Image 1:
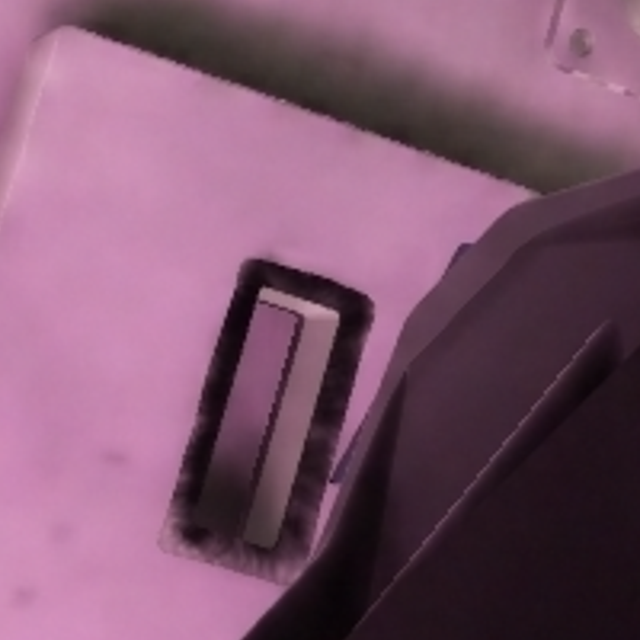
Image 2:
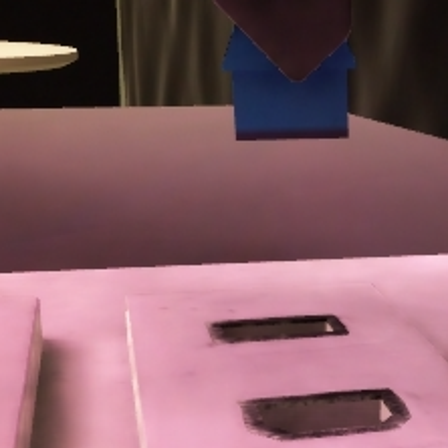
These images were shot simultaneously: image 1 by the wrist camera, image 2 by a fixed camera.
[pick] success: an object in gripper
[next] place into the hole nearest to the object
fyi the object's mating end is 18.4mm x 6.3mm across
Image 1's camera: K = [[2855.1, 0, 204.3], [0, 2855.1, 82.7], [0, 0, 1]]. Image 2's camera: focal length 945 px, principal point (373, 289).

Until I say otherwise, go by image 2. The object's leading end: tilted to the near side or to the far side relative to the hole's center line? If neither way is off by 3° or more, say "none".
none

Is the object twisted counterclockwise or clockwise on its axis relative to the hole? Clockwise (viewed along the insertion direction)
Clockwise

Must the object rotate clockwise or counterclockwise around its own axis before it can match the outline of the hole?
Counterclockwise

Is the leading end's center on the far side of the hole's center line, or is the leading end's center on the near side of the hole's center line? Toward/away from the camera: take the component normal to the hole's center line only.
Far side

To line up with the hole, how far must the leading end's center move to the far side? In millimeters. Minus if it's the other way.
-1.4

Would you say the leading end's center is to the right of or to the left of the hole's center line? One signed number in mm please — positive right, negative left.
2.3

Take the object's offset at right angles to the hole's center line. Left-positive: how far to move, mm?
2.3 mm

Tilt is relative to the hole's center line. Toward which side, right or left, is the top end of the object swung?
left
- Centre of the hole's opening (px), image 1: (269, 417)
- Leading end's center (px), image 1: (433, 385)
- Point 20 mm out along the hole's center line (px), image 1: (363, 421)
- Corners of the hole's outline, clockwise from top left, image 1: (260, 283), (346, 312), (277, 552), (190, 525)
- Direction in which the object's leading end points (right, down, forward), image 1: [-0.27, 0.07, 0.96]
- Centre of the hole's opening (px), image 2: (278, 327)
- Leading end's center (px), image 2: (292, 137)
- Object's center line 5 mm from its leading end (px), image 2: (291, 106)
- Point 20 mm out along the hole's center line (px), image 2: (278, 216)
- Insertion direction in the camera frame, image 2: [-0.03, 0.96, 0.29]
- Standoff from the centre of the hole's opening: 33.2 mm
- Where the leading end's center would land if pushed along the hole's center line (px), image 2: (291, 325)
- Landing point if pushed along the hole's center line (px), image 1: (268, 382)
